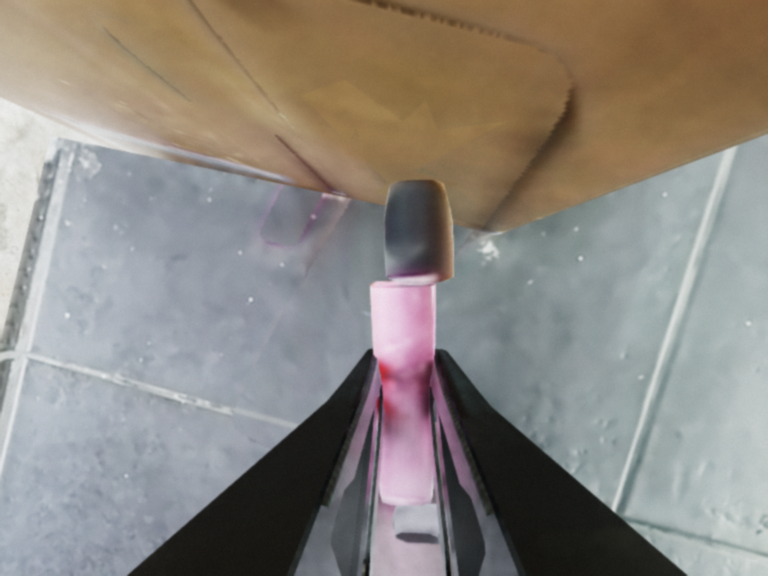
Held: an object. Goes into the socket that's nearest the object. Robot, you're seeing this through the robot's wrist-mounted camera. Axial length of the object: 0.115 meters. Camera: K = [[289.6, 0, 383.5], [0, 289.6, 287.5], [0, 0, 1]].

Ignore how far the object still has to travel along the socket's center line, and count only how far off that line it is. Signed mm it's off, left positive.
7 mm
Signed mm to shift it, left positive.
-7 mm
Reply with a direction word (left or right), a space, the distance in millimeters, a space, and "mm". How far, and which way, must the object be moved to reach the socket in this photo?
right 7 mm
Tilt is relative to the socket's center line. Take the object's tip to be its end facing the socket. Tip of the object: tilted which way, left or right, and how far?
6° to the right
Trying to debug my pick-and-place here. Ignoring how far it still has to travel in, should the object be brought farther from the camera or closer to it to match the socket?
Closer
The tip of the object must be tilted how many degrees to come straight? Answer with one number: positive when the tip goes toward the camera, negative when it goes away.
-13°
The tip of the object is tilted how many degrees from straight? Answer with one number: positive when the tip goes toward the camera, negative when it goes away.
+13°
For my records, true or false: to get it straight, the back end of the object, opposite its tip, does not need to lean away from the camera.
True
